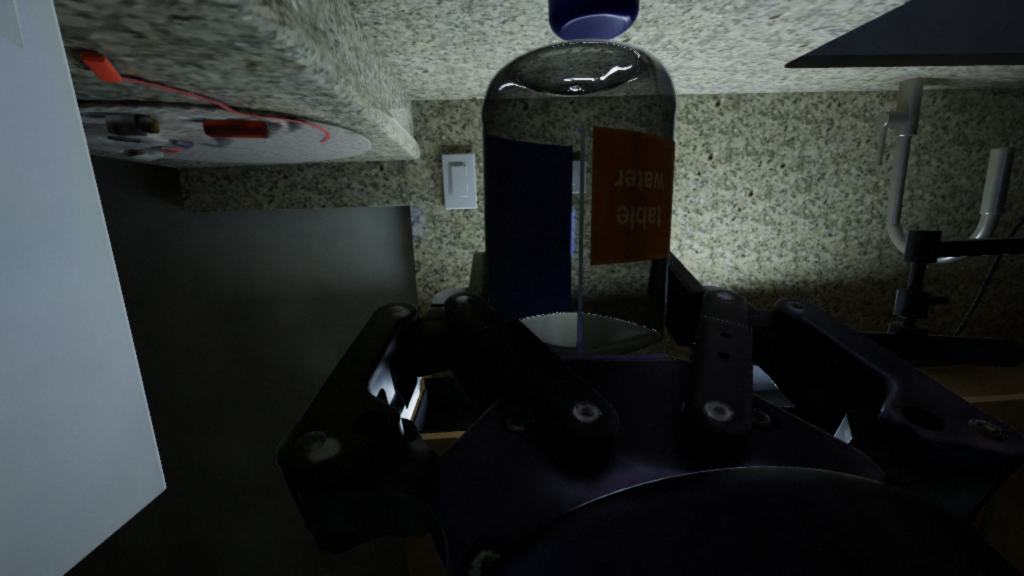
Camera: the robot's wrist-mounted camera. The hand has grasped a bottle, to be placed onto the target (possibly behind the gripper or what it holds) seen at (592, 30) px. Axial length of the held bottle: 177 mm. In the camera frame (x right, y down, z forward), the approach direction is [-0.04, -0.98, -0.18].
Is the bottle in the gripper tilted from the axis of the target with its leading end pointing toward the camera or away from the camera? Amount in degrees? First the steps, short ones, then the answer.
If it were straight, the bottle would be seen about 72° from end-on
It's seen about 71° from end-on
Its tail end leans 72 - 71 = 1° toward the camera, so its leading end points away from the camera
Answer: 1° away
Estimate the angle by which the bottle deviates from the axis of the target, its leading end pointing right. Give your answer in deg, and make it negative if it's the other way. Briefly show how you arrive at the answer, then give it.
Leading end at [576, 69]
50 mm back along its center line: [574, 210]
If it were straight, that would be at [577, 210]
The difference has a component of 3.0 px left
At about 2.64 px/mm, that's 3.0 / 2.64 = 1.1 mm
Its tail end leans asin(1.1 / 50) = 1° that way, so its leading end points right
Answer: +1
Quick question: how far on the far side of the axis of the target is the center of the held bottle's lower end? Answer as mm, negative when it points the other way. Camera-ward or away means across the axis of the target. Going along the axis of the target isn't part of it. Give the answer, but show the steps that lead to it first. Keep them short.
Leading end at [576, 69], target at [592, 30]
Gap along the axis ≈ 11.7 mm
Pushed straight on, it lands at [576, 34]
Its miss has a component of 2.2 px away from the camera
Scale that way ≈ 1.24 px/mm
Offset = 2.2 / 1.24 = 1.8 mm
Answer: +1.8
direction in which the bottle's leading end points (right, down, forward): [-0.01, -0.99, -0.17]
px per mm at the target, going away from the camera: 1.3
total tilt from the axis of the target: 2°
